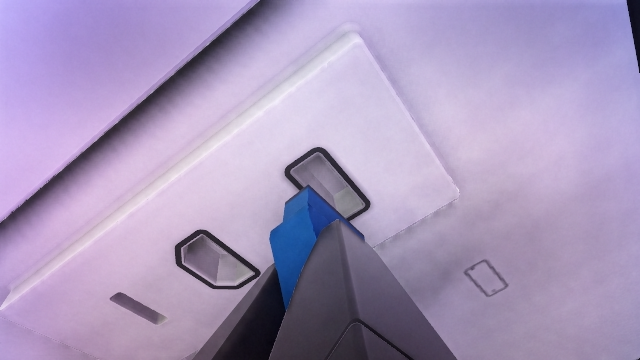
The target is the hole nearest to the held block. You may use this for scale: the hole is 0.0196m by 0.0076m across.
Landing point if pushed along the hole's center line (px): (320,192)
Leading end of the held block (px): (325,219)
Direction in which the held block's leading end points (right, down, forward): [0.00, -0.53, 0.85]
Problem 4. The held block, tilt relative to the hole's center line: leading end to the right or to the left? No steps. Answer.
Right
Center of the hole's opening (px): (329,189)
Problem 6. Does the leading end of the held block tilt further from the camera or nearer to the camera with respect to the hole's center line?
Further
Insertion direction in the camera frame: [-0.12, -0.56, 0.82]
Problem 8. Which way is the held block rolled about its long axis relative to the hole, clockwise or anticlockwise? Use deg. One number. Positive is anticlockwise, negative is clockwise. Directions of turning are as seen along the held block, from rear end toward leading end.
6
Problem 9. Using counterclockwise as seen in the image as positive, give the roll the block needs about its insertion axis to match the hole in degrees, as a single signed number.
-6
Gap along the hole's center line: 10.0 mm
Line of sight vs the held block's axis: 38°
